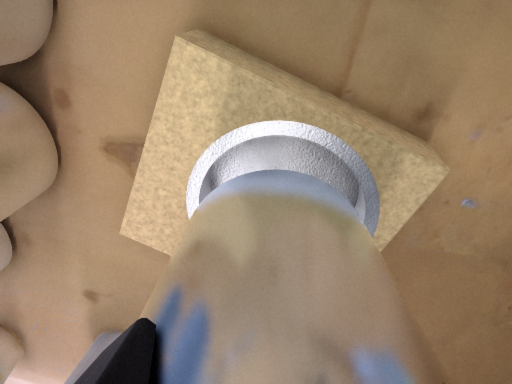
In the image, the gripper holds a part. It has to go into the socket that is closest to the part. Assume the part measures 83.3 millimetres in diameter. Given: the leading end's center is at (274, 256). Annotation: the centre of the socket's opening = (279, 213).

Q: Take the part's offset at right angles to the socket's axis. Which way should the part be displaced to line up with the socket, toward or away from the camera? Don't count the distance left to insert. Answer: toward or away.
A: toward

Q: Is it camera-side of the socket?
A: No.

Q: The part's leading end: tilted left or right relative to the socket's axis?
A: left

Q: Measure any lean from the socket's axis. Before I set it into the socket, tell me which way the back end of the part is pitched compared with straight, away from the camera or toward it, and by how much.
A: Toward the camera by 8°
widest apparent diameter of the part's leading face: 184 px
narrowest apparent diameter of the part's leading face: 158 px
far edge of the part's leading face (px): (266, 327)
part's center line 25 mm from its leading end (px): (275, 291)
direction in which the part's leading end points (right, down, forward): [0.05, -0.37, 0.93]
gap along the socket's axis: 26.3 mm
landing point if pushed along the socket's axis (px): (279, 223)
